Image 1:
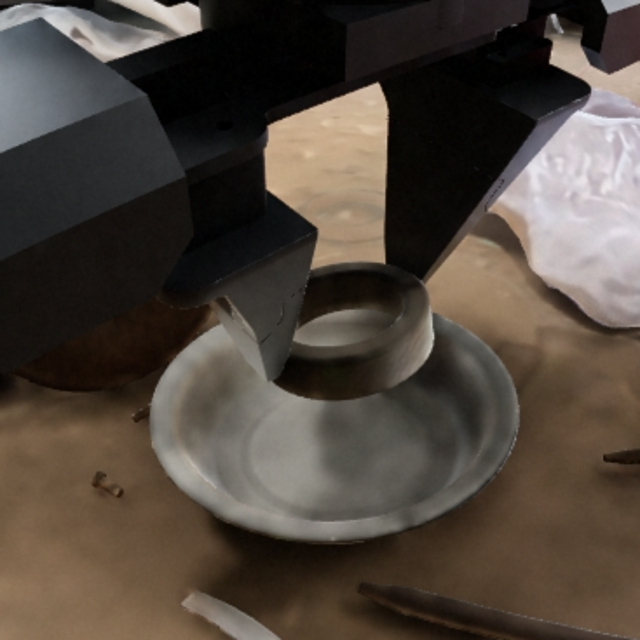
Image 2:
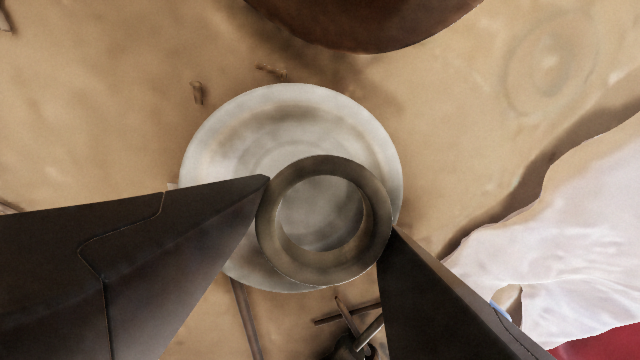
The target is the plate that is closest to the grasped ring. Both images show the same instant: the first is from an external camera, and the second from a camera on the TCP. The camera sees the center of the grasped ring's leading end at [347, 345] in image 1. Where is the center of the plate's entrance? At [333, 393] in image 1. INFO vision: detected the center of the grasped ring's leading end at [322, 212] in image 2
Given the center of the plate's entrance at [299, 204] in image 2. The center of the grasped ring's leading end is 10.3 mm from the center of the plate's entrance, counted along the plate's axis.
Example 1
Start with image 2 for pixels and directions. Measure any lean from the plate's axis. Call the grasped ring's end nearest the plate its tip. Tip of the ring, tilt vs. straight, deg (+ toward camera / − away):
-7°

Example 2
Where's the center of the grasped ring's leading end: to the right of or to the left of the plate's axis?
right

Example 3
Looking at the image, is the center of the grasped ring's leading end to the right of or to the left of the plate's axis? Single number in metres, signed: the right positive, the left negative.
0.010

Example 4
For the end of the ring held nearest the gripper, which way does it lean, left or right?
left
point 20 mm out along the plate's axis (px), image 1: [330, 336]
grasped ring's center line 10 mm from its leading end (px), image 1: [341, 316]
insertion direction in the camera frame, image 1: [0.05, 0.86, 0.50]
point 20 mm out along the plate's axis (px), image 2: [300, 225]
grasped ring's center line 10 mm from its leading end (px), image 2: [324, 221]
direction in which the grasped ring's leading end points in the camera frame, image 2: [-0.06, -0.16, 0.98]
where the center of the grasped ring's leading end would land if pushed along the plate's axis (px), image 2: [319, 203]
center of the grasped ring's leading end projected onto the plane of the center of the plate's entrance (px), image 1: [347, 374]
